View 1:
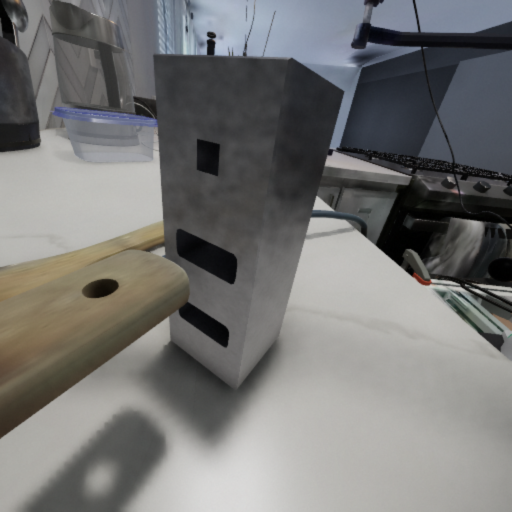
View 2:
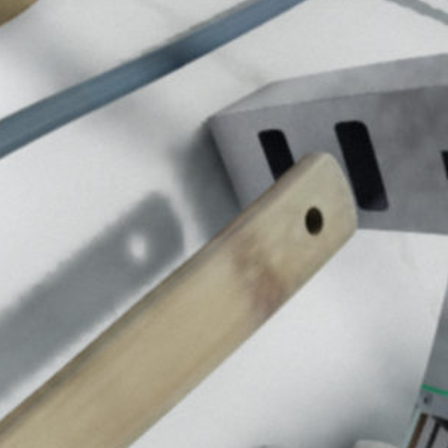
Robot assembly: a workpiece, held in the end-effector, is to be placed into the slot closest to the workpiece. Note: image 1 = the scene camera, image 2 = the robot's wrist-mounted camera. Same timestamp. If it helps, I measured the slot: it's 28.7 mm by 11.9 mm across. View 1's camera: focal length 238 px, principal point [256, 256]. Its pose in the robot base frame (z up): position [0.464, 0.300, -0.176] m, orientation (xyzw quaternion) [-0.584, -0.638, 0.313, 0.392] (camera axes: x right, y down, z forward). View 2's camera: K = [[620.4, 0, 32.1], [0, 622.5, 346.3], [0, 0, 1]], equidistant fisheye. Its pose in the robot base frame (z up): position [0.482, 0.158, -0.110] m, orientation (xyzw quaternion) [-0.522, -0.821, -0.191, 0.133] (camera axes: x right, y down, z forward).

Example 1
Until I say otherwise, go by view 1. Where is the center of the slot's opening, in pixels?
[204, 255]
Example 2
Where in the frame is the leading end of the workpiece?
[167, 267]
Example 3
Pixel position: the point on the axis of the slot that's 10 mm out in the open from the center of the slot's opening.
[181, 266]
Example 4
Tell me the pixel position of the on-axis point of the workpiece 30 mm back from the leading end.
[52, 330]
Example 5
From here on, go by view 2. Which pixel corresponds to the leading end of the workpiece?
[339, 184]
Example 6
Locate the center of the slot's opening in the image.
[362, 167]
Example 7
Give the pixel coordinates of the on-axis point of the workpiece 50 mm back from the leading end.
[228, 287]
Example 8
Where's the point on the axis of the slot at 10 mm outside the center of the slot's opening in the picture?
[345, 180]
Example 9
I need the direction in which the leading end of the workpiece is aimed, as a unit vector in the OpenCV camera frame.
[0.76, -0.61, 0.23]
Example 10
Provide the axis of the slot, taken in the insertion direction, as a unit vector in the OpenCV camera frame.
[0.79, -0.55, 0.26]
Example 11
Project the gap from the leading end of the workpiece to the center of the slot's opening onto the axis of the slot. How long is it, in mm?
14.8 mm
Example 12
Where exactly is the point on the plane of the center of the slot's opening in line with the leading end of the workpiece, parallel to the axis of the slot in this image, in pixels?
[364, 164]
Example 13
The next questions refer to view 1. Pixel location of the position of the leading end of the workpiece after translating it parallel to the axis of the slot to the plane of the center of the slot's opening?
[202, 251]
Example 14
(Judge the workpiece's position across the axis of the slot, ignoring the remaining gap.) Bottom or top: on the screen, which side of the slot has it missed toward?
top
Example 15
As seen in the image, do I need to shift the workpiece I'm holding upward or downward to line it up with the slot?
downward
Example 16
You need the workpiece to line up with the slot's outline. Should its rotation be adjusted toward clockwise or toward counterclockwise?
It should be adjusted toward clockwise.
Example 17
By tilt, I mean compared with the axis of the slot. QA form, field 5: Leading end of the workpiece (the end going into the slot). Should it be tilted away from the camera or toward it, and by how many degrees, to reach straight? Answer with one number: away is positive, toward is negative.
-3°
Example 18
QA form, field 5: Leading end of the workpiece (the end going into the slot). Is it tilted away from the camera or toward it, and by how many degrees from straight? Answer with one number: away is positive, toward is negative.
3°
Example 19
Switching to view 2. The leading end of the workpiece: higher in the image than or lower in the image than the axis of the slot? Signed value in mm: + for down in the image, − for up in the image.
-0.2
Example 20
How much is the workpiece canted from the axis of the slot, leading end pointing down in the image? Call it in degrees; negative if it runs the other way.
-3
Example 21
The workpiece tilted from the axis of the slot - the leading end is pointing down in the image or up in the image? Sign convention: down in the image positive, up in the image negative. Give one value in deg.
-3
